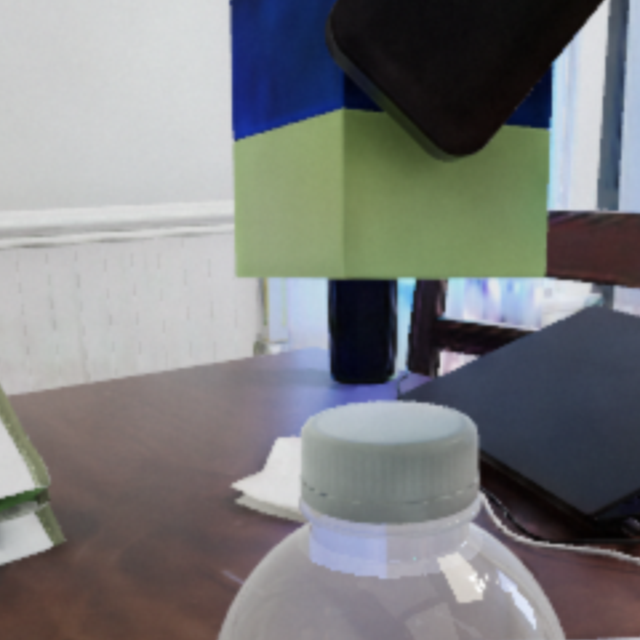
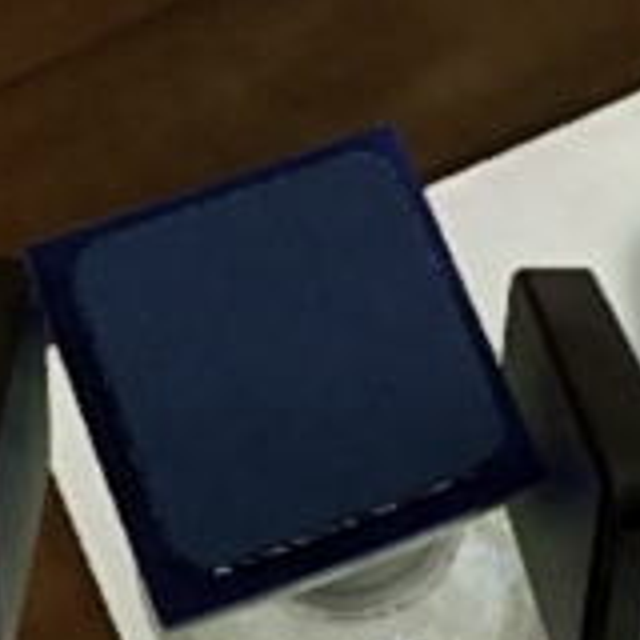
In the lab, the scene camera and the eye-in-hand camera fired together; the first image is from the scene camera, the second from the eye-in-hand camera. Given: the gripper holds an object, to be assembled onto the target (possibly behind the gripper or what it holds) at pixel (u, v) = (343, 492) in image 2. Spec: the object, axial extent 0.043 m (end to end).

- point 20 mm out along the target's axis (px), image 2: x=337, y=463
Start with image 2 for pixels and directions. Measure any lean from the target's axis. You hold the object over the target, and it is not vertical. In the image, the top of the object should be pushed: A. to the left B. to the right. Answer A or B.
A
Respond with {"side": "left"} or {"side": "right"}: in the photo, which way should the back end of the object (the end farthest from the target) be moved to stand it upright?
{"side": "left"}
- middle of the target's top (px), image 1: x=388, y=421
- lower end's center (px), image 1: x=383, y=278
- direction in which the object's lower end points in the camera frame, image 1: [0.00, 0.98, 0.19]
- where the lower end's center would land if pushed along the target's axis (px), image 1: x=384, y=435
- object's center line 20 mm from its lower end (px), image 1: x=385, y=129
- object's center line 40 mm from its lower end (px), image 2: x=284, y=361
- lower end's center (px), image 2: x=262, y=438
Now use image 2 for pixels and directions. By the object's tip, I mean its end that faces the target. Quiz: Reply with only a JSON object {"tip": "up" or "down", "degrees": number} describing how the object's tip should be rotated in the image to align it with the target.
{"tip": "down", "degrees": 2}
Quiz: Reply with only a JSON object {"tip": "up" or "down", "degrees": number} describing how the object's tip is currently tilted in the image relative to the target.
{"tip": "up", "degrees": 2}
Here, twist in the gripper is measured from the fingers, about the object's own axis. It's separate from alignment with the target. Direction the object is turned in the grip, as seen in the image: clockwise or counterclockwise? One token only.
counterclockwise
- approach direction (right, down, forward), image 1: [0.02, 0.95, 0.31]
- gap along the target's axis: 23.2 mm
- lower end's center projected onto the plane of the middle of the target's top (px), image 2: x=277, y=475
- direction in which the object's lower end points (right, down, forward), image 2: [-0.10, 0.45, 0.88]
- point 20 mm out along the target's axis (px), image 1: x=388, y=292
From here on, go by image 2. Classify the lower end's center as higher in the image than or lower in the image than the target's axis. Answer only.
higher
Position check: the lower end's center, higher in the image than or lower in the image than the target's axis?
higher
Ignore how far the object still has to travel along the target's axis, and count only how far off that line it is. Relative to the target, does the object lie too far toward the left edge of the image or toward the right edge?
It lies too far toward the left edge.
